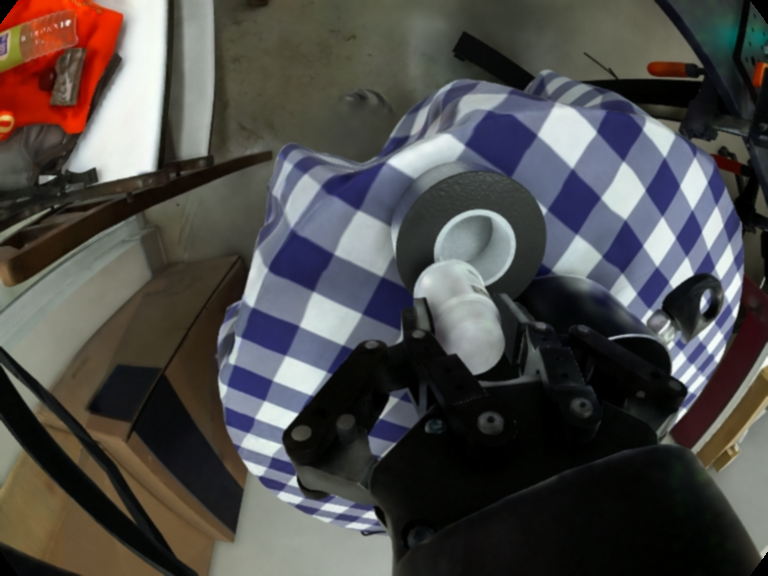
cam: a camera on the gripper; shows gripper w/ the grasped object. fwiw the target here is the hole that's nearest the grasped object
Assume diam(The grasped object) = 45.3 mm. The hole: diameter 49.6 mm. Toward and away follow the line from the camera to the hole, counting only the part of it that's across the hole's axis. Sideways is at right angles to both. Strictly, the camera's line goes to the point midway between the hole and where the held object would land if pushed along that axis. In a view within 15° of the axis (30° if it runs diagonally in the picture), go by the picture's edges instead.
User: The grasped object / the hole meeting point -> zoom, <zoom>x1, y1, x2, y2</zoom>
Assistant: <zoom>300, 190, 590, 480</zoom>
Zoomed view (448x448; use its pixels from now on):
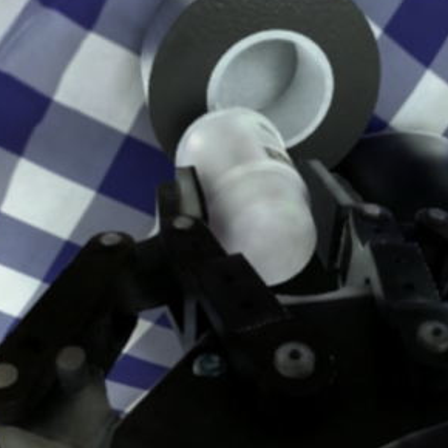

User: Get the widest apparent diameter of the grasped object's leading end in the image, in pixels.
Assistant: 110

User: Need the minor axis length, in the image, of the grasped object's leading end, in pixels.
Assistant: 101

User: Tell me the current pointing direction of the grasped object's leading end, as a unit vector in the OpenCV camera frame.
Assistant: [0.02, -0.34, 0.94]

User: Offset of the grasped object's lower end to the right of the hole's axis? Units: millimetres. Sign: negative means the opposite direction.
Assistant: -28.7

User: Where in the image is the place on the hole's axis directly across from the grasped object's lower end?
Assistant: (284, 110)

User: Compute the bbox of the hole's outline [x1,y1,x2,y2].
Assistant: [215, 38, 325, 145]

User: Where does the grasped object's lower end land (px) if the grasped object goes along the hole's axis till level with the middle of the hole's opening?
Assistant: (222, 141)

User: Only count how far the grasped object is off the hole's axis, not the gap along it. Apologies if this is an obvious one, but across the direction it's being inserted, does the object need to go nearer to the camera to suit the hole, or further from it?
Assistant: nearer

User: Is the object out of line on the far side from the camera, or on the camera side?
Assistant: On the far side from the camera, 7.8 mm.

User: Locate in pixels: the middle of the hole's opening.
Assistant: (272, 94)

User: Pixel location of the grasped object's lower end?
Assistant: (230, 160)

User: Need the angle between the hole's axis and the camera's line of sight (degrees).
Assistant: 30

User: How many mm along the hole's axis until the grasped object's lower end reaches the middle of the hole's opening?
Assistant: 16.2 mm

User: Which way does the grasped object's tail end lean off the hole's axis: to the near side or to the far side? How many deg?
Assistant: 10° to the near side
